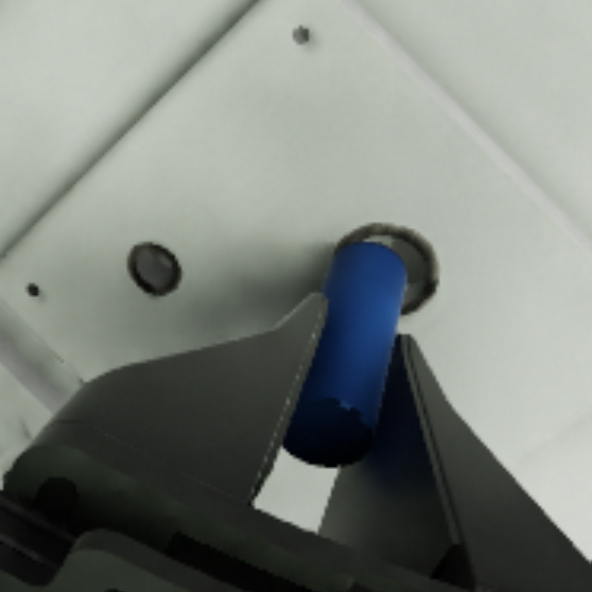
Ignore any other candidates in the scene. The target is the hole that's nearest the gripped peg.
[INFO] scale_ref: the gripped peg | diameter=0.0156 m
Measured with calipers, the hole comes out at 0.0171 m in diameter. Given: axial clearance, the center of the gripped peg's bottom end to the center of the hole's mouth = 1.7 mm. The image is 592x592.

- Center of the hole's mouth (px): (384, 273)
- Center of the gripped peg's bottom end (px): (368, 272)
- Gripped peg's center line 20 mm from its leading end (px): (352, 329)
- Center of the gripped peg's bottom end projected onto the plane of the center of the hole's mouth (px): (369, 268)
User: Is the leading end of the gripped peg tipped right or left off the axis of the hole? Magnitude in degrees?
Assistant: 0°
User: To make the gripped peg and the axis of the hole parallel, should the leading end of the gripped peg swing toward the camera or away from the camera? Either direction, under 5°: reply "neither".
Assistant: neither
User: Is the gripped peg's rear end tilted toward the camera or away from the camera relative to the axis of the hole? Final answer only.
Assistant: Away
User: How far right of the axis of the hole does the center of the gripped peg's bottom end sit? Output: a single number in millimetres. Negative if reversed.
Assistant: -3.2
